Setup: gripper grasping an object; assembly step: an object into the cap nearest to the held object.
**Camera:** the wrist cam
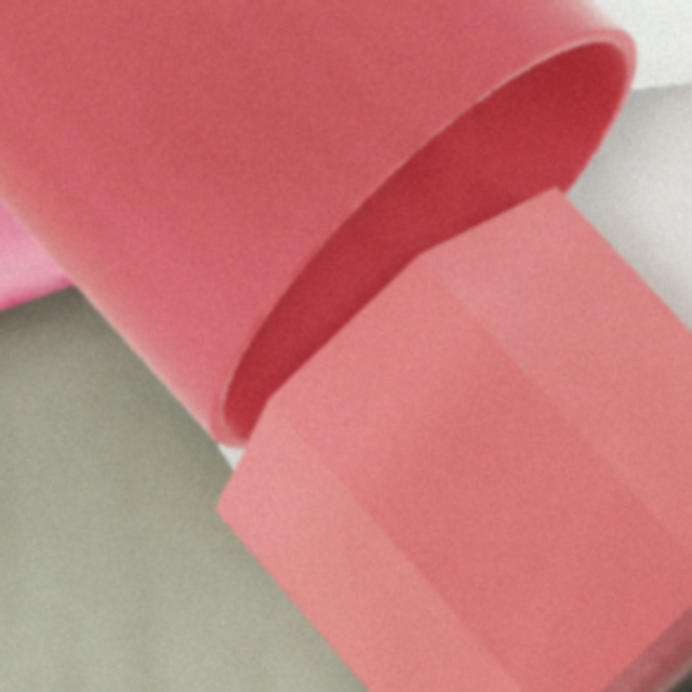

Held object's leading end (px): (407, 365)
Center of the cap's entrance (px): (429, 249)
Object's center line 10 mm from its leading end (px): (518, 489)
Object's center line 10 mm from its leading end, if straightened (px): (523, 487)
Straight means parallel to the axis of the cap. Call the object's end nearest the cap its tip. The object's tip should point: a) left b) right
a
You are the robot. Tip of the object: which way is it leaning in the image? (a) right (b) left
a
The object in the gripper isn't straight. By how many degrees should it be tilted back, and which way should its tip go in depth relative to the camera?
3°, tip toward the camera
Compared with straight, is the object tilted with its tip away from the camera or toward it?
It's tilted with its tip away from the camera.
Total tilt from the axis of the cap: 4°
